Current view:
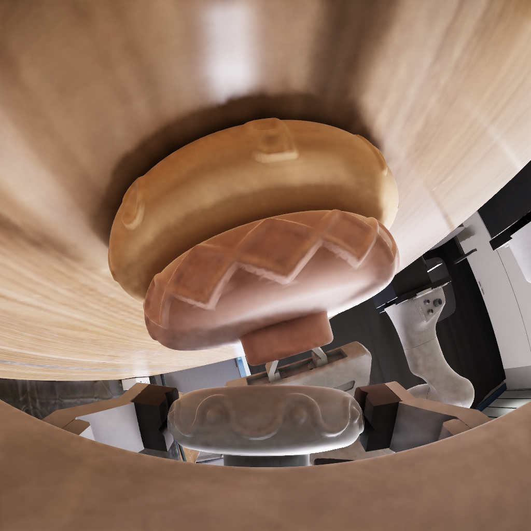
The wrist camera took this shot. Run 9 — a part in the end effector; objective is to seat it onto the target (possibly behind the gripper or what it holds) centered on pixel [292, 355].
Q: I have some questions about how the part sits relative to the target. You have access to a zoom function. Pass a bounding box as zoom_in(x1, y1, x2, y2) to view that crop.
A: zoom_in(140, 280, 370, 510)
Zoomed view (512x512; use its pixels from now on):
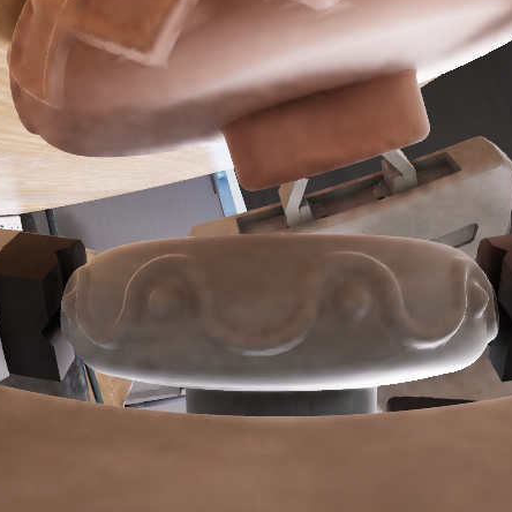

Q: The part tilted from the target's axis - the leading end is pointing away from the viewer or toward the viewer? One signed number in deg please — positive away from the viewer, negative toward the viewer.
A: 20

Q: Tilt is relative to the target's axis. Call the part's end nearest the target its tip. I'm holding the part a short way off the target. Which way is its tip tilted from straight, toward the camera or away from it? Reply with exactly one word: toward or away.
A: away

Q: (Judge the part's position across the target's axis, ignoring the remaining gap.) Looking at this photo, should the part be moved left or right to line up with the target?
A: It should be moved right.

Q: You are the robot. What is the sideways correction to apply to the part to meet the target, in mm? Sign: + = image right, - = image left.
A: +11.9 mm

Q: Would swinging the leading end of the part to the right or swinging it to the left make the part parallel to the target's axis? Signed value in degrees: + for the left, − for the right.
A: 14

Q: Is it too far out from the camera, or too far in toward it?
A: Too far out from the camera, 11.7 mm.

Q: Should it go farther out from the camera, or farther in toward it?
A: Farther in toward the camera, 11.7 mm.
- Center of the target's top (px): (338, 167)
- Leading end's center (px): (279, 271)
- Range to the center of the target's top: 7.8 cm
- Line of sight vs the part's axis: 80°
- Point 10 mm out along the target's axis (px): (360, 238)
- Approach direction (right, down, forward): [-0.27, -0.90, 0.34]
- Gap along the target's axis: 13.0 mm
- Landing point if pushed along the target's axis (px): (256, 189)
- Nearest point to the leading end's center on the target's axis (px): (366, 259)
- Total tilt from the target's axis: 24°
